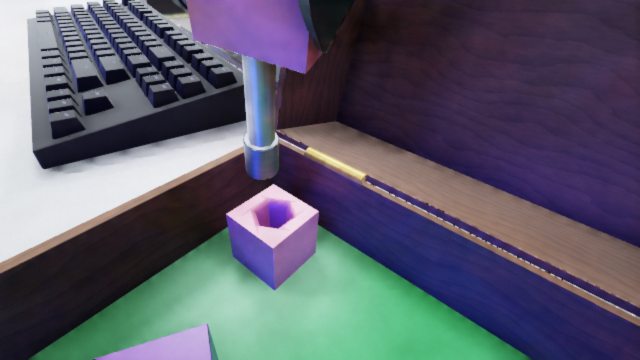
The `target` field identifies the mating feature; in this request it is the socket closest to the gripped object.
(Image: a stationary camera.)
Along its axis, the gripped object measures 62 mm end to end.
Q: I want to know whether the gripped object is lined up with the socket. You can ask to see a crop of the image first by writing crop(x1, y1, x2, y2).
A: crop(180, 20, 460, 300)
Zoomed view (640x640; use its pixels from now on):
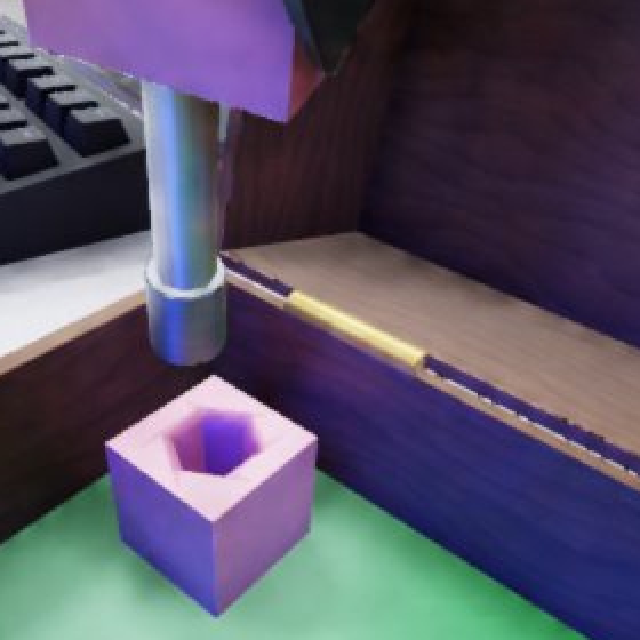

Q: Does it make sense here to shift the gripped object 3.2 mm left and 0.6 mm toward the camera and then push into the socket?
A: Not yet. That move goes the wrong way. Swing the gripped object's top 11° away from the camera, pivoting on its leading end. Shift the gripped object 3.2 mm right and 0.6 mm toward the camera. Then slide it straight in.
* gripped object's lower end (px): (188,339)
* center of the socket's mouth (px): (213,440)
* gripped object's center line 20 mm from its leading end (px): (185,237)
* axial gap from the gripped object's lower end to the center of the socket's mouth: 21.1 mm
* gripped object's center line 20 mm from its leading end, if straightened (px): (181,221)
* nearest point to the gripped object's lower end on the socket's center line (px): (209,340)
